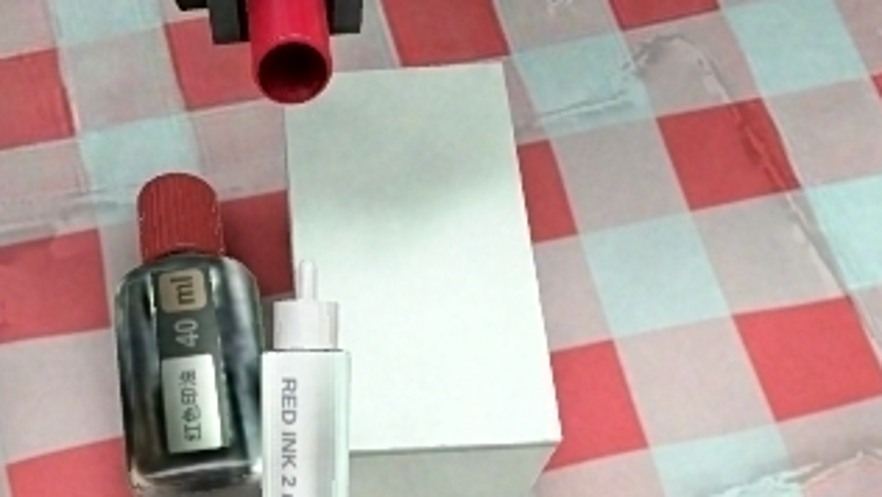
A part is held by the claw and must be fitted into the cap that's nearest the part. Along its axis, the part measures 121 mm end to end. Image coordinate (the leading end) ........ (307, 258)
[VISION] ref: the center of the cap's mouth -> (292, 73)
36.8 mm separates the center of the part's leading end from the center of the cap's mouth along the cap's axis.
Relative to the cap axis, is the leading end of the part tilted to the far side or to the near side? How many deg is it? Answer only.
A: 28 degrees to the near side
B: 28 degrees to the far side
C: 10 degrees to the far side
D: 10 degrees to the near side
A
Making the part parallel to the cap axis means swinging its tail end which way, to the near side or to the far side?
near side
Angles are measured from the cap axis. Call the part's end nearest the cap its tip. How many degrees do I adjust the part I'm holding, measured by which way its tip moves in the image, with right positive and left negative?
-6°
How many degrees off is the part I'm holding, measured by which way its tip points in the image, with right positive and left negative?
6°
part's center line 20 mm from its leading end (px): (306, 387)
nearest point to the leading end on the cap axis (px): (310, 258)
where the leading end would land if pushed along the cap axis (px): (290, 73)
